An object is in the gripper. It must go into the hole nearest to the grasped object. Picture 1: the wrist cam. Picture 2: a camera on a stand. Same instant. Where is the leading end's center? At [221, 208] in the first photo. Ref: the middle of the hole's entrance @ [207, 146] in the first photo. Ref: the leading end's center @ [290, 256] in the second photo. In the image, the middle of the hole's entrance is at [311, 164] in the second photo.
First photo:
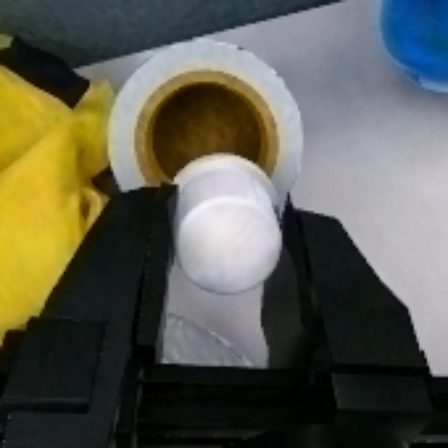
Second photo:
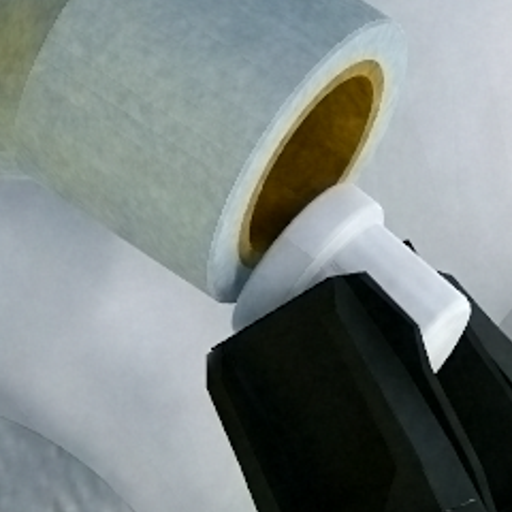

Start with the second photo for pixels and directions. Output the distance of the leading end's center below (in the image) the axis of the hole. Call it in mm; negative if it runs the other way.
11.8
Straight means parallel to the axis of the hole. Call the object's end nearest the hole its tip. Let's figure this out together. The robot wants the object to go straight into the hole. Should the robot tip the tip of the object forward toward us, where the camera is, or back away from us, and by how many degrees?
Back away from us, 3.5 degrees.
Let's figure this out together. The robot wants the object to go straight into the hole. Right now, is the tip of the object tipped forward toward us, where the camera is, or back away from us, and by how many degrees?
Forward toward us, 3.5 degrees.
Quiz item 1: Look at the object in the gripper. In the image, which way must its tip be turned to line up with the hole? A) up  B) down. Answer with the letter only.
B
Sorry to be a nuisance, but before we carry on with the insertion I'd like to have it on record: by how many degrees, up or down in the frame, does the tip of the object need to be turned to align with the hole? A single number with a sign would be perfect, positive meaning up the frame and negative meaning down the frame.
-5.0°
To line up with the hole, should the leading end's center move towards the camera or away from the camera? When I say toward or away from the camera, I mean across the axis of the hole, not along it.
Towards
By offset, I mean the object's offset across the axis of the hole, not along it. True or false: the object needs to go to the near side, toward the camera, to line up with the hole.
True
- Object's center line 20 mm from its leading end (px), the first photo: [227, 241]
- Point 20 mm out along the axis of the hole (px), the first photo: [208, 155]
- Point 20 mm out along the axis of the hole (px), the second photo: [434, 243]
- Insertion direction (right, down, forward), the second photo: [-0.80, -0.52, 0.30]
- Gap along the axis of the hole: 1.9 mm
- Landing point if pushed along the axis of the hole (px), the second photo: [279, 248]
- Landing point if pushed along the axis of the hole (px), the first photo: [221, 207]
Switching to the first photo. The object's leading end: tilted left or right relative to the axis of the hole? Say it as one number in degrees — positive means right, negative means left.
-1.3
